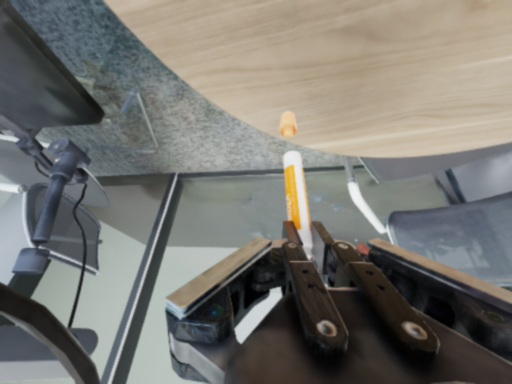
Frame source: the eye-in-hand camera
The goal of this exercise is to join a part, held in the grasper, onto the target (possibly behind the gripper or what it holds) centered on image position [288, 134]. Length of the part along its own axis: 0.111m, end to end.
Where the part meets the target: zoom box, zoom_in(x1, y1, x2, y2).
zoom_in(240, 90, 340, 190)
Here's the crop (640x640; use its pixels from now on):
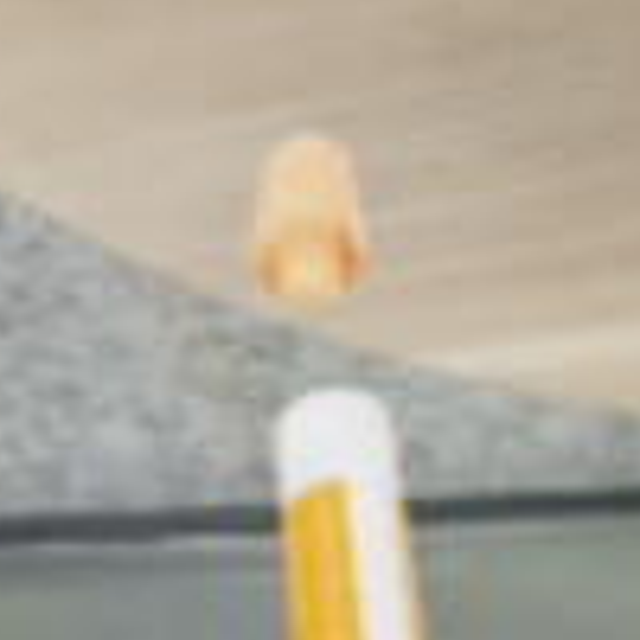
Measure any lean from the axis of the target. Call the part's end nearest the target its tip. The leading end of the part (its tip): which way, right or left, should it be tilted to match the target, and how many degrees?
Right, 4°
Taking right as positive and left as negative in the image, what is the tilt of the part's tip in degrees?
-4°
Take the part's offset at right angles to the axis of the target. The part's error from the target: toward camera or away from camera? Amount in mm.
Toward camera, 2.3 mm.
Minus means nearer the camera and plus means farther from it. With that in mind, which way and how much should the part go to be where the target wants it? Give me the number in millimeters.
+2.3 mm
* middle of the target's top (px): (309, 284)
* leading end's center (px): (332, 427)
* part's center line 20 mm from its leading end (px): (344, 530)
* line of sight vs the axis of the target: 43°
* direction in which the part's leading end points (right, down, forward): [0.01, -0.84, 0.54]
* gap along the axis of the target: 3.38 cm
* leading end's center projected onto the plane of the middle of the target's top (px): (328, 272)
